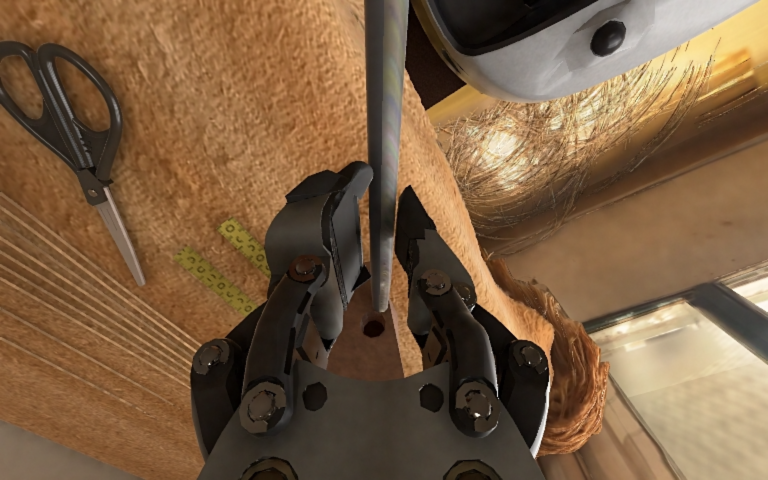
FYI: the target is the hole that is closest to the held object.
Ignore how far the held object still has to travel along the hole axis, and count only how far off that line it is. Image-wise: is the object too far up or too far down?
Too far up
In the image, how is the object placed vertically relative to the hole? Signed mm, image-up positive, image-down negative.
+11 mm
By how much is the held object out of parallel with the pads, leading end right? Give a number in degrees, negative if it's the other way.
-1
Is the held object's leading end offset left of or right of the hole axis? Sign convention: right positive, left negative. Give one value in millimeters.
+5
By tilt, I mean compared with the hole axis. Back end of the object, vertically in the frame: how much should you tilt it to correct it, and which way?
19°, down
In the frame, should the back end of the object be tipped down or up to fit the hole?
down
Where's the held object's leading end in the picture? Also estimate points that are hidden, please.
[380, 305]
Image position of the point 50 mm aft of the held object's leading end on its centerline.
[381, 253]
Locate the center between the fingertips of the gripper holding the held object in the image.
[383, 200]
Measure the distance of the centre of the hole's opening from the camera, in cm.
18.8 cm
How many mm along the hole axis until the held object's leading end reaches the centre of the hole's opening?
Hard to tell from nearly end-on: about 0 to 8 mm. A side view would help.
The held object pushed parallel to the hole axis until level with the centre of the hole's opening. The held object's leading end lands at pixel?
[380, 306]
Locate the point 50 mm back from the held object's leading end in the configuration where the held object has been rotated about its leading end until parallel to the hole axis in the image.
[380, 282]
